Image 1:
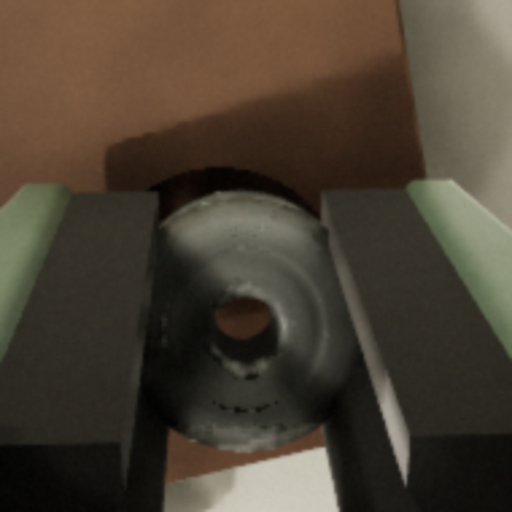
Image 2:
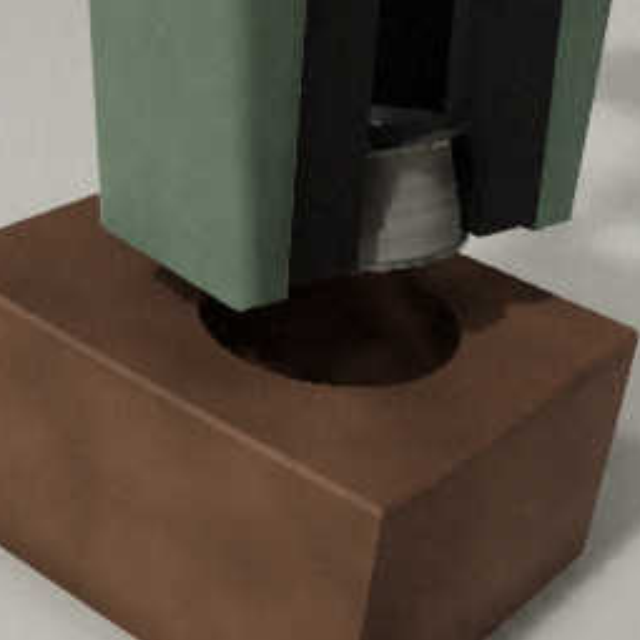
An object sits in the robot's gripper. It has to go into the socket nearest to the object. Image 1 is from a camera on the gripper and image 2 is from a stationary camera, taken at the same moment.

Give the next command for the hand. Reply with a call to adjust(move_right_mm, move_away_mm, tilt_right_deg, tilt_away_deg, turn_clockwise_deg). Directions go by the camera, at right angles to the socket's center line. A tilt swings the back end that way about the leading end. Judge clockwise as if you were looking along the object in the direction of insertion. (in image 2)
adjust(-0.8, -1.8, 11, -11, 0)
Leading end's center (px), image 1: [241, 308]
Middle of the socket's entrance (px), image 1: [221, 289]
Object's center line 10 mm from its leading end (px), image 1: [244, 327]
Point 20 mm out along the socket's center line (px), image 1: [226, 385]
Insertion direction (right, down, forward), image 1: [-0.07, -0.58, 0.81]
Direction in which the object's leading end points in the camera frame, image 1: [-0.06, -0.34, 0.94]
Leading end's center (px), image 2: [349, 249]
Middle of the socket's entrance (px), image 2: [329, 316]
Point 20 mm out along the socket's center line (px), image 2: [360, 117]
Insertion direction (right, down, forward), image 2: [-0.15, 0.91, 0.39]
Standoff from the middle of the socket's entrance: 6.3 mm
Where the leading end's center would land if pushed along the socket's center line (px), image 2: [340, 308]
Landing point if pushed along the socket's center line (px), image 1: [239, 282]
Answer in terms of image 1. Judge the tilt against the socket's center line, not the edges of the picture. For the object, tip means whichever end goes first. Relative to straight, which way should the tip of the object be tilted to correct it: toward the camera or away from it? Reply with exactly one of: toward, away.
toward
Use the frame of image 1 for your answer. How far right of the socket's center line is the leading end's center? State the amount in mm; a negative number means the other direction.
1.9
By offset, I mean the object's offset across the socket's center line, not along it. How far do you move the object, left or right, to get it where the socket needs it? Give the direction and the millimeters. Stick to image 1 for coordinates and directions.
1.9 mm left
